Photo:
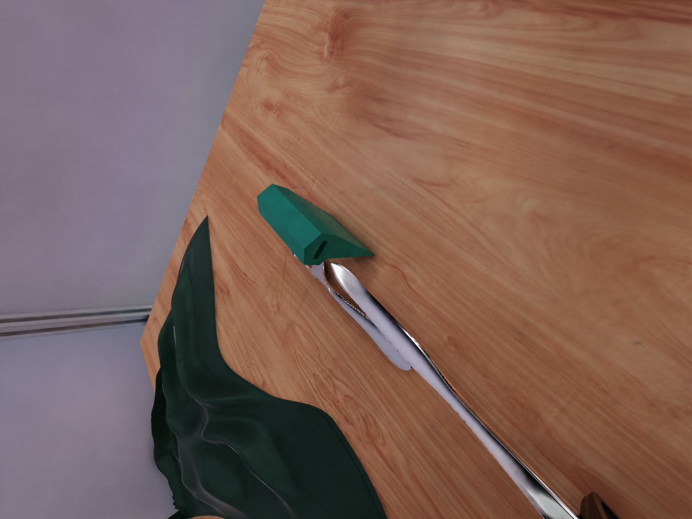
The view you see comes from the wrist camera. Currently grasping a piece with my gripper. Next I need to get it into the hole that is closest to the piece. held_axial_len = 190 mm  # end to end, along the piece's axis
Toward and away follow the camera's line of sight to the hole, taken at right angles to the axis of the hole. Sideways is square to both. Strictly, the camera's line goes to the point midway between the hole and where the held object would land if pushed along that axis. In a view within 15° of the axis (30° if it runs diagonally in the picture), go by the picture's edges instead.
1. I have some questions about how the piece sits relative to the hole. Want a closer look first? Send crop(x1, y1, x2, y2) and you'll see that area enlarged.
crop(290, 190, 390, 290)
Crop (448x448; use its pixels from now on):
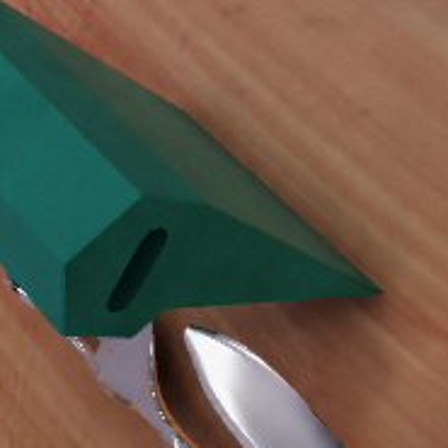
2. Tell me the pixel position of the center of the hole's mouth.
[137, 271]
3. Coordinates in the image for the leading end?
[187, 330]
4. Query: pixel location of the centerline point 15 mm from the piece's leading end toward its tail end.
[252, 401]
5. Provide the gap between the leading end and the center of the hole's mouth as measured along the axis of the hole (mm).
10
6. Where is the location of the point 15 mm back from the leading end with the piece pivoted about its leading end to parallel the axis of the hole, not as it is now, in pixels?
[253, 400]
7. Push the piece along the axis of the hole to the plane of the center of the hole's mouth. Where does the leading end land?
[148, 288]
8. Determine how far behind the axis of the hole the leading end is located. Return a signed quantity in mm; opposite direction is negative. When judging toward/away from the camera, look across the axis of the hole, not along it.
5
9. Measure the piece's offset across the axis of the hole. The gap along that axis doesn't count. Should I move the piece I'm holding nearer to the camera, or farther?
I should move it nearer.
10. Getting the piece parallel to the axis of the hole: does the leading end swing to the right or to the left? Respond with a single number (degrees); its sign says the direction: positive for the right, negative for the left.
-1
